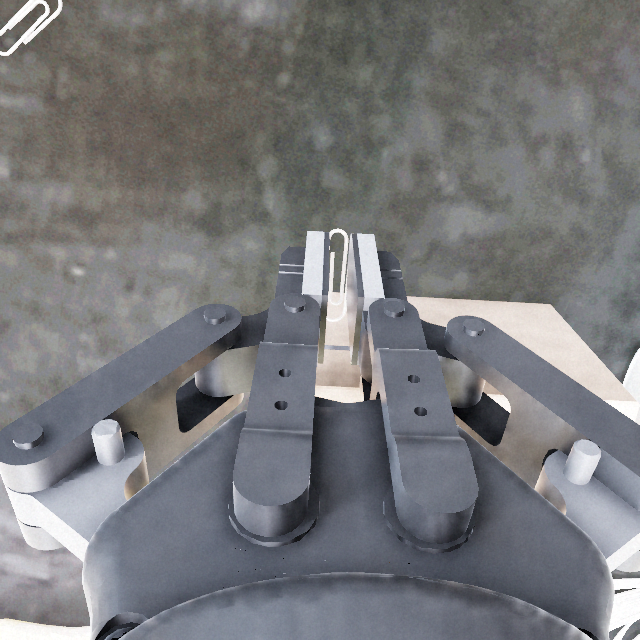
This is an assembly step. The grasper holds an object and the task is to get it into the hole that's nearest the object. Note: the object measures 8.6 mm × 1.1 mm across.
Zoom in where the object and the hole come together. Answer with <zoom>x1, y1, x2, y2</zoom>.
<zoom>280, 210, 430, 360</zoom>
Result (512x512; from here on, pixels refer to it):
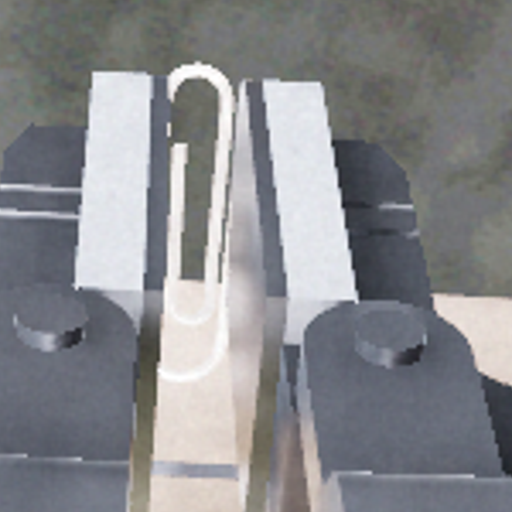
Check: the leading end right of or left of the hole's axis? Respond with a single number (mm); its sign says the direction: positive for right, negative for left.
-1.9
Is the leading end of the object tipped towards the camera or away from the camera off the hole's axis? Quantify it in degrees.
11.6 deg towards
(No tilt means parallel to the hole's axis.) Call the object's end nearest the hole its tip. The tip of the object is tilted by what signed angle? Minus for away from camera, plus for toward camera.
+11.6°
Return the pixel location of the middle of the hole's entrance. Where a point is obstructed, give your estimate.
(192, 470)
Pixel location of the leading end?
(178, 381)
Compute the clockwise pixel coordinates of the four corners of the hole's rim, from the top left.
(137, 460), (245, 466), (247, 479), (137, 473)
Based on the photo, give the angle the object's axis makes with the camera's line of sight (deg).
77.4
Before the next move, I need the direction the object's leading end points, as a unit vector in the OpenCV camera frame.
[-0.08, 0.97, 0.22]
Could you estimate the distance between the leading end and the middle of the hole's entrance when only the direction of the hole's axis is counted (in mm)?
8.9
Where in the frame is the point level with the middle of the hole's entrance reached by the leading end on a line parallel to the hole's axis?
(171, 468)
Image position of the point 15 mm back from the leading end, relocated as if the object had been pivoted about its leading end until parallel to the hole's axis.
(189, 229)
